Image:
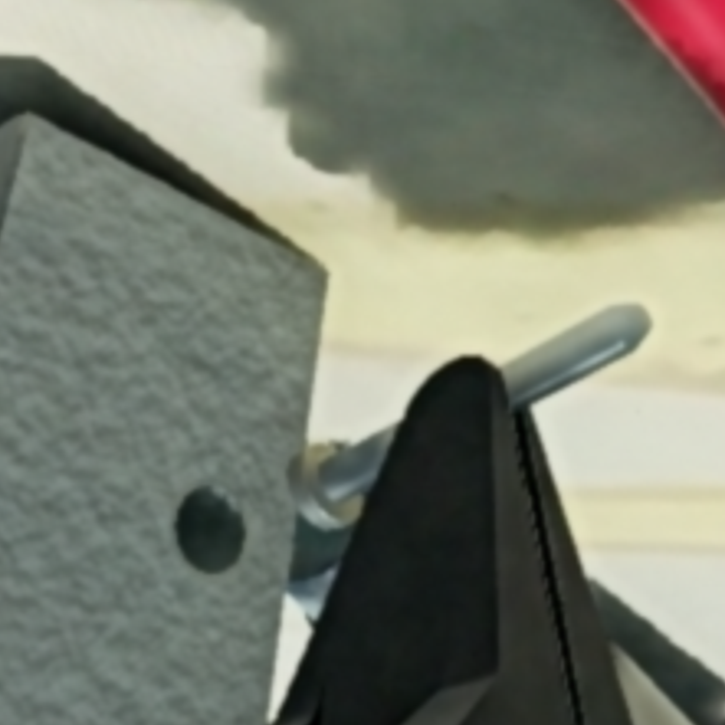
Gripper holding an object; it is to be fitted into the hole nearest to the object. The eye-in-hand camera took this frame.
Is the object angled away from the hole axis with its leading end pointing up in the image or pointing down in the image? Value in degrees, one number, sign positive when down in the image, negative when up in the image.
+16
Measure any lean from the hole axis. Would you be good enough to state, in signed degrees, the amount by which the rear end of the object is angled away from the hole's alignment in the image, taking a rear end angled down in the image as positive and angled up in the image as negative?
-16°
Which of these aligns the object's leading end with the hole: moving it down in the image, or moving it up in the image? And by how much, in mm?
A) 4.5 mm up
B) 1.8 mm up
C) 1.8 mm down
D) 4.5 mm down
C
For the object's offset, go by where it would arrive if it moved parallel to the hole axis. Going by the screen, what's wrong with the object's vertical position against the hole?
It's high
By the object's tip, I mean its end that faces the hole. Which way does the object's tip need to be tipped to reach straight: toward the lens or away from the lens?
Away from the lens, by 11°.
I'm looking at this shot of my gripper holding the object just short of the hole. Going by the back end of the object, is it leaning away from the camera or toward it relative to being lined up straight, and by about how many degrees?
Away from the camera, 11°
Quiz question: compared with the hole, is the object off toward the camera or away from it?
Toward it
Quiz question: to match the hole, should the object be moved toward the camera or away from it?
Away from it
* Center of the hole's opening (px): (210, 529)
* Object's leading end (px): (307, 495)
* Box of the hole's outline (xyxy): [175, 485, 244, 574]
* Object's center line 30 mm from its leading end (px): (623, 327)
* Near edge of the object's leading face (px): (280, 496)
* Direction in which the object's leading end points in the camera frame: [-0.77, 0.46, 0.45]
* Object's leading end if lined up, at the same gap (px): (327, 515)
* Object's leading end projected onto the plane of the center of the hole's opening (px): (191, 512)
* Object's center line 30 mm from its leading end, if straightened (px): (619, 444)
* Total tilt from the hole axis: 19 degrees
